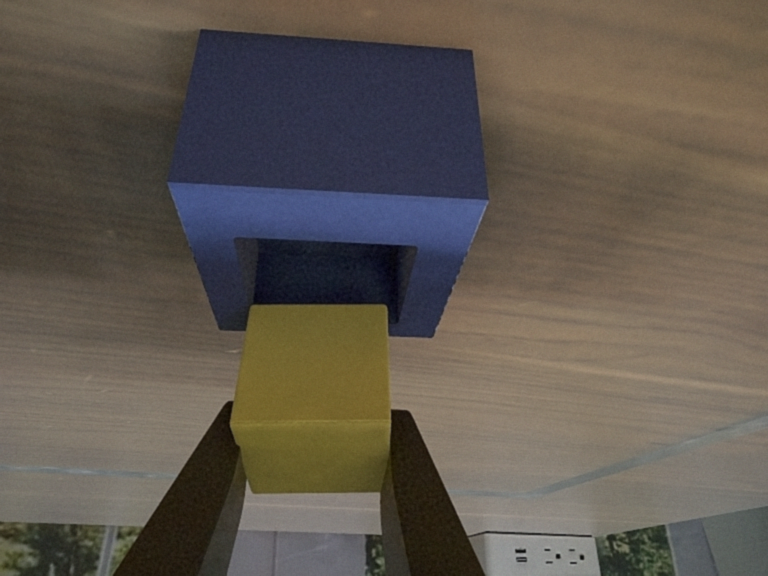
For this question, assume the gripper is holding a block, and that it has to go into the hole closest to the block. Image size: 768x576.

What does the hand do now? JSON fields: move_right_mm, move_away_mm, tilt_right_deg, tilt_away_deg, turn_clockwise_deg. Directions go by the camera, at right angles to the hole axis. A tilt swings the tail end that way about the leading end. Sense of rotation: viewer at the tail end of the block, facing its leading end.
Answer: {"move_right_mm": 0.1, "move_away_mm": -17.4, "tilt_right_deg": 0, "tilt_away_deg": 14, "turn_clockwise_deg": 4}

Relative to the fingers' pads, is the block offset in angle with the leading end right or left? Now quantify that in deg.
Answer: left, 1 deg

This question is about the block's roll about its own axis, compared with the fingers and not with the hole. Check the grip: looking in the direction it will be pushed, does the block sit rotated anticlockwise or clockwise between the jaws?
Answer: It sits rotated anticlockwise between the jaws.

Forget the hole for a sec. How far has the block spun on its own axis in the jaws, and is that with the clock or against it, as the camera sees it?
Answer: 5 degrees against the clock

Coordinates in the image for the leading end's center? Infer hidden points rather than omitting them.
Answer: (322, 345)

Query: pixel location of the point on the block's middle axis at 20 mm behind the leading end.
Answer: (316, 437)

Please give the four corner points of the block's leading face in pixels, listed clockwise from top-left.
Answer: (249, 302), (387, 302), (384, 380), (266, 381)

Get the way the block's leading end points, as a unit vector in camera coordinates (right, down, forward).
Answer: [-0.02, -0.73, 0.69]

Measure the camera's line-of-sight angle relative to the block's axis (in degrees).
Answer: 52 deg

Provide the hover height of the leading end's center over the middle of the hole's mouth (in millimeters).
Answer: 3.4 mm

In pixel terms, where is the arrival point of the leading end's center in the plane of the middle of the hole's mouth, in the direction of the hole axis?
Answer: (323, 328)
